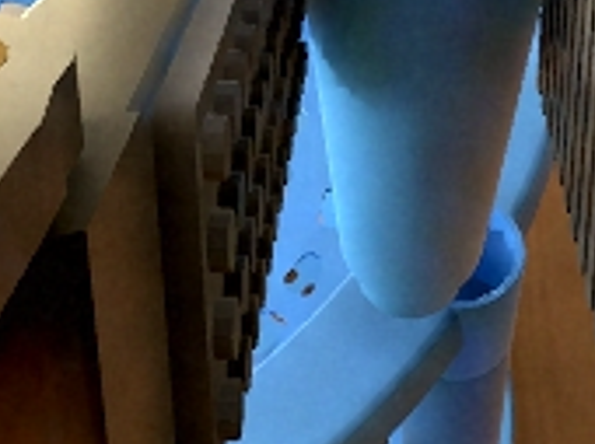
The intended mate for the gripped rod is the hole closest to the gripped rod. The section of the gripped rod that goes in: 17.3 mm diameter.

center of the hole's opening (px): (457, 248)
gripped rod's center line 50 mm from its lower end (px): (415, 158)
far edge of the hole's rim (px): (456, 198)
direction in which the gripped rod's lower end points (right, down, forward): [0.04, 0.41, 0.91]
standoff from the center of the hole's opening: 7.9 mm
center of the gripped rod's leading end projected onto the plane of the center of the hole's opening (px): (410, 290)

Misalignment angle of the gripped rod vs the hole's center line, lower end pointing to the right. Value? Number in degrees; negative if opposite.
-1.6

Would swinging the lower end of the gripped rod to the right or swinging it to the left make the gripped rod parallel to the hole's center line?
right

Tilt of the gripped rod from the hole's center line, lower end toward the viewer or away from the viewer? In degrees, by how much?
away, 13.1°

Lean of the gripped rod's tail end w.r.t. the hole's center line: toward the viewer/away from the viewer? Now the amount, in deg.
toward, 13.1°

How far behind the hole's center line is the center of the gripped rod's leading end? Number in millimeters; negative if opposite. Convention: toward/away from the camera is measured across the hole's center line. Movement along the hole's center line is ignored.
-8.0
